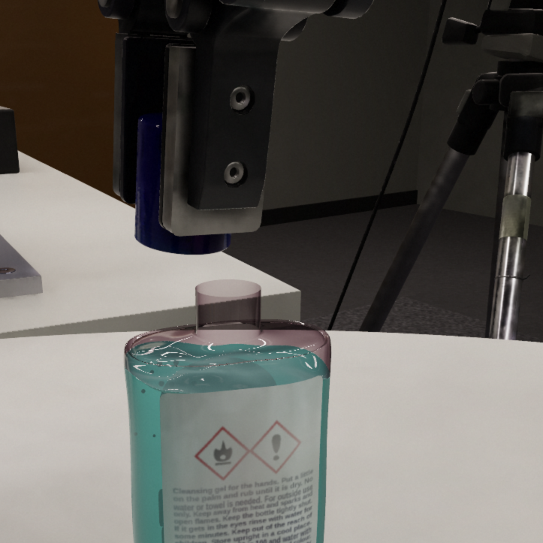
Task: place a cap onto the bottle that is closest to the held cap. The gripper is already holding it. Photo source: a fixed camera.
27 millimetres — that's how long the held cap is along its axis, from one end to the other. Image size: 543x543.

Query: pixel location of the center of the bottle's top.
(229, 331)
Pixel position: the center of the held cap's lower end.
(182, 240)
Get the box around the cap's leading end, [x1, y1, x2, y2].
[134, 226, 230, 255]
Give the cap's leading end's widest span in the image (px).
96
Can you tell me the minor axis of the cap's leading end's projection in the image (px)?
28
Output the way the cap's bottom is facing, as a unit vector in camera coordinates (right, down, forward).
[-0.10, 0.90, 0.42]
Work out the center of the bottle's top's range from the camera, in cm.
18.4 cm
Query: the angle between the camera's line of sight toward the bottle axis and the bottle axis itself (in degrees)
71
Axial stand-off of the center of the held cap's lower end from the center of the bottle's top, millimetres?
20 mm
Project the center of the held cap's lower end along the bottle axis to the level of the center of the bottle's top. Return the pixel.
(184, 323)
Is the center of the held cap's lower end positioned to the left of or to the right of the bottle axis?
Left
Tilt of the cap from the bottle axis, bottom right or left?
Left
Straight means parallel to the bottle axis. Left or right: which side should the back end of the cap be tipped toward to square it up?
Left
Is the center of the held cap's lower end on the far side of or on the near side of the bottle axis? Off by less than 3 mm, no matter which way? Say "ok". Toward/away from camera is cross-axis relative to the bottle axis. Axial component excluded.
Far side
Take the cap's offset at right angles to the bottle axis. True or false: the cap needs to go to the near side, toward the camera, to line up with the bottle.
True
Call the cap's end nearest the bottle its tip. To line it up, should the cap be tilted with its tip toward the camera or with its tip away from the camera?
Tilt it 5° with its tip toward the camera.
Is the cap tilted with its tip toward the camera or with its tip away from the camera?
It's tilted 5° with its tip away from the camera.
